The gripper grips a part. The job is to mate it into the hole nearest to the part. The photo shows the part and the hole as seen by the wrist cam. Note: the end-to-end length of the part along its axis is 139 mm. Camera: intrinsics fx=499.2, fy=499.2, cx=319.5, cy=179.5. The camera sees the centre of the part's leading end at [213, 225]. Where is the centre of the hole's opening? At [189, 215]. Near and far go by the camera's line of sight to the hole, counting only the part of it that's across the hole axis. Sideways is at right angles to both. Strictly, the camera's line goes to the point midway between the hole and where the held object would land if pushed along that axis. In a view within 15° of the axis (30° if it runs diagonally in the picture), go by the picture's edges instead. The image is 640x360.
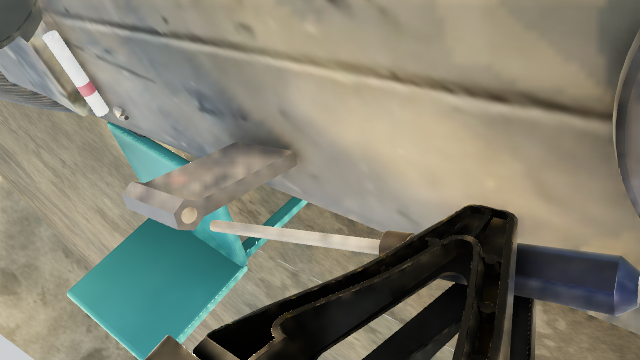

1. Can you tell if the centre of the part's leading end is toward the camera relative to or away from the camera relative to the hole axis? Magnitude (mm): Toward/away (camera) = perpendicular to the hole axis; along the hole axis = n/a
away, 10 mm

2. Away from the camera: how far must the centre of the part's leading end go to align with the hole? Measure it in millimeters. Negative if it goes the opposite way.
-10
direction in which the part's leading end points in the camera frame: [-0.81, -0.05, 0.59]
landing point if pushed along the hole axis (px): [209, 223]

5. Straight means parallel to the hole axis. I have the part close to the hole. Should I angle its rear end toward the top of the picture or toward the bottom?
Bottom

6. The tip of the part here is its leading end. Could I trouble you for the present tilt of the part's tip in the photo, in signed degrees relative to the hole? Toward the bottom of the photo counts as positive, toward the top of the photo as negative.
+8°
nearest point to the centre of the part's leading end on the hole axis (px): [193, 216]
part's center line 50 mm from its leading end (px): [317, 240]
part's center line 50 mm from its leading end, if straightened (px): [301, 258]
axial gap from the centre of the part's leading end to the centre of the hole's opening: 3 mm

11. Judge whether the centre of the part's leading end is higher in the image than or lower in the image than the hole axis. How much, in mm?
0 mm
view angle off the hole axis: 33°

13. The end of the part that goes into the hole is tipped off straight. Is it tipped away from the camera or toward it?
toward

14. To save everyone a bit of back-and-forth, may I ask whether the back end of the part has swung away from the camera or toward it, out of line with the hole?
Away
